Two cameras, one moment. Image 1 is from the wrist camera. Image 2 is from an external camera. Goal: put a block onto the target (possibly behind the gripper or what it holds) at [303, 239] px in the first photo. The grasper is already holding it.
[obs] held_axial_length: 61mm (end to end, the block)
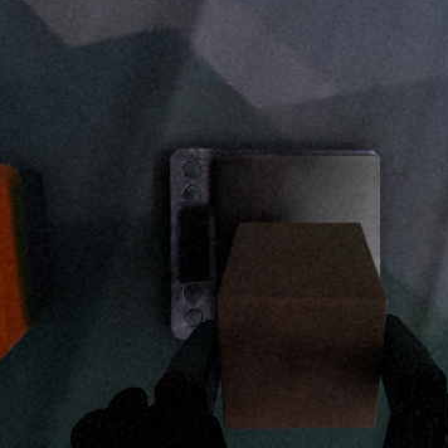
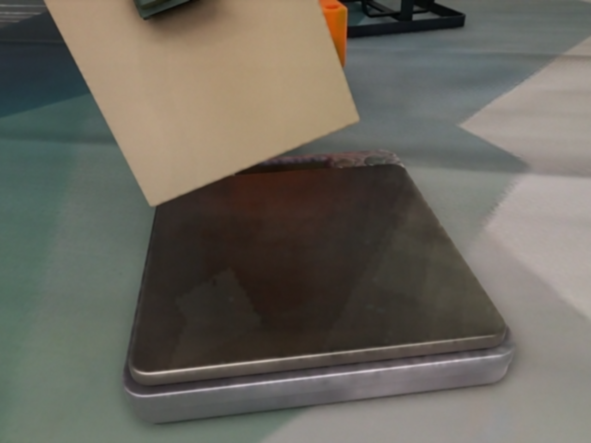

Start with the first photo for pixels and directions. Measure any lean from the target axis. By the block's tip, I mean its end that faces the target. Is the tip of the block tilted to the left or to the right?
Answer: The tip is tilted to the right.
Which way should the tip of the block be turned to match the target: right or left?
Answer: Left
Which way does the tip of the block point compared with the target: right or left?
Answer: Right
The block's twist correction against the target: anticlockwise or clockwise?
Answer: The twist correction is clockwise.
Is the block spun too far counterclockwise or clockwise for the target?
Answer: Counterclockwise
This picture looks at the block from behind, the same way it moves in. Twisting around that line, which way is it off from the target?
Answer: Counterclockwise.
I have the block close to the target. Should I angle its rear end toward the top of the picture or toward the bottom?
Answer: Top
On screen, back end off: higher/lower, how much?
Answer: Lower, 18°
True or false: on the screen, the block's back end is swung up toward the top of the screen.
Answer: False
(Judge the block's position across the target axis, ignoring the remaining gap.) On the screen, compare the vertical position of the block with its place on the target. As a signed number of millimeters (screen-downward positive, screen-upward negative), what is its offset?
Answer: +13 mm
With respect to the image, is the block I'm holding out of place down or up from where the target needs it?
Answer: down
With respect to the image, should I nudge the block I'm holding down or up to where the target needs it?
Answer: up
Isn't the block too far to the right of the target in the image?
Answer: No
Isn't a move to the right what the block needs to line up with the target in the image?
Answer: Yes
